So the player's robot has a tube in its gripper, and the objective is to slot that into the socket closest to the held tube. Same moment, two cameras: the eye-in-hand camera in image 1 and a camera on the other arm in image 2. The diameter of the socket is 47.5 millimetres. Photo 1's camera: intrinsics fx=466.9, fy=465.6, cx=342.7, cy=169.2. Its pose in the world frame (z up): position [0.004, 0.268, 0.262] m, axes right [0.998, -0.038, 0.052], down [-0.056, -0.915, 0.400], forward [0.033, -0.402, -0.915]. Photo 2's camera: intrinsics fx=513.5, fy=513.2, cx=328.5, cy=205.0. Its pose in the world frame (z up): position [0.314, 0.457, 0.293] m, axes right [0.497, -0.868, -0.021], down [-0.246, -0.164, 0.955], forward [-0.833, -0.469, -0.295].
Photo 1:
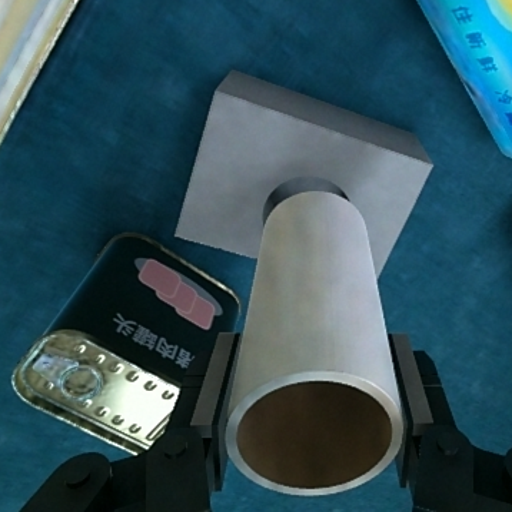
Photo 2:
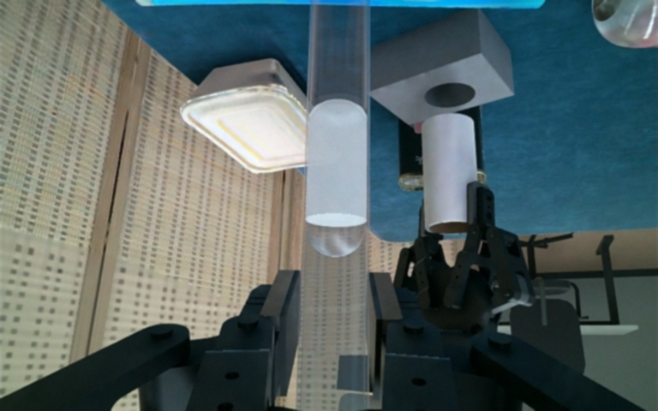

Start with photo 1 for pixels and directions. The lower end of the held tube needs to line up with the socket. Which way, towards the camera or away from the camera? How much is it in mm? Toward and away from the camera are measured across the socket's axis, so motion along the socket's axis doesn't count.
Away, 9.4 mm
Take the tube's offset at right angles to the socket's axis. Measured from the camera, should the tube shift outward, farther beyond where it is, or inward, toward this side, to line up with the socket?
Outward
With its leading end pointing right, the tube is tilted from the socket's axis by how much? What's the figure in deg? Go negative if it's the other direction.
0
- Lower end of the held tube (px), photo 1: (315, 238)
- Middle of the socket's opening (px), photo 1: (307, 217)
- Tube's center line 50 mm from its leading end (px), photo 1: (315, 314)
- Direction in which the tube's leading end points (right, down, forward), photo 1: [-0.05, -0.40, 0.92]
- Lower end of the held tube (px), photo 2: (447, 125)
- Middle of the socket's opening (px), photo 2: (449, 95)
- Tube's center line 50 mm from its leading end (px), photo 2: (449, 176)
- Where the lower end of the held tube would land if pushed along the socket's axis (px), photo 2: (445, 91)
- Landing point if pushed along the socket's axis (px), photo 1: (315, 201)
